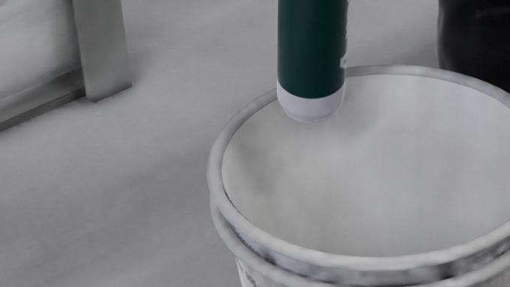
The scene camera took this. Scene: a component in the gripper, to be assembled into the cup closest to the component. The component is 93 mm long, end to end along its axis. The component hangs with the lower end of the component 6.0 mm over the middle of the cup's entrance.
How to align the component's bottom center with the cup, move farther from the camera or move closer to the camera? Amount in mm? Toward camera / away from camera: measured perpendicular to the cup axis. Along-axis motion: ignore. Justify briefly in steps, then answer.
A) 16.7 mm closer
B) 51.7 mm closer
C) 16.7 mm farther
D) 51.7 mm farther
Bottom at [310, 103], cup at [378, 155]
Gap along the axis ≈ 6.0 mm
Pushed straight in, it lands at [311, 122]
Its miss has a component of 35.7 px farther from the camera
Scale that way ≈ 2.14 px/mm
Offset = 35.7 / 2.14 = 16.7 mm
So: A

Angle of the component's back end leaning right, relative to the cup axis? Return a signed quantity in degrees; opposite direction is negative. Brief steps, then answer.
Bottom at [310, 103]
30 mm back along its center line: [313, 17]
If it were straight, that would be at [304, 4]
The difference has a component of 8.2 px right
At about 3.96 px/mm, that's 8.2 / 3.96 = 2.1 mm
Its back end leans asin(2.1 / 30) = 4° that way, so its bottom points left
So: 4

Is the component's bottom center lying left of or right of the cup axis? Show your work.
Bottom at [310, 103], cup at [378, 155]
Gap along the axis ≈ 6.0 mm
Pushed straight in, it lands at [311, 122]
Its miss has a component of 65.7 px left
Scale that way ≈ 3.83 px/mm
Offset = 65.7 / 3.83 = 17.2 mm
So: Left

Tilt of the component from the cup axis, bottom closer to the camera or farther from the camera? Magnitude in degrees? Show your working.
Bottom at [310, 103]
30 mm back along its center line: [313, 17]
If it were straight, that would be at [304, 4]
The difference has a component of 11.2 px closer to the camera
At about 1.96 px/mm, that's 11.2 / 1.96 = 5.7 mm
Its back end leans asin(5.7 / 30) = 11° that way, so its bottom points farther from the camera
So: Farther, 11 deg

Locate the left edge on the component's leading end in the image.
[280, 103]

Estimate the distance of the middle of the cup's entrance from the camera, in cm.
41.8 cm

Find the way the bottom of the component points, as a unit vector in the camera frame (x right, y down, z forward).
[0.02, 0.70, 0.72]

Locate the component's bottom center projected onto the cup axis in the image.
[378, 136]
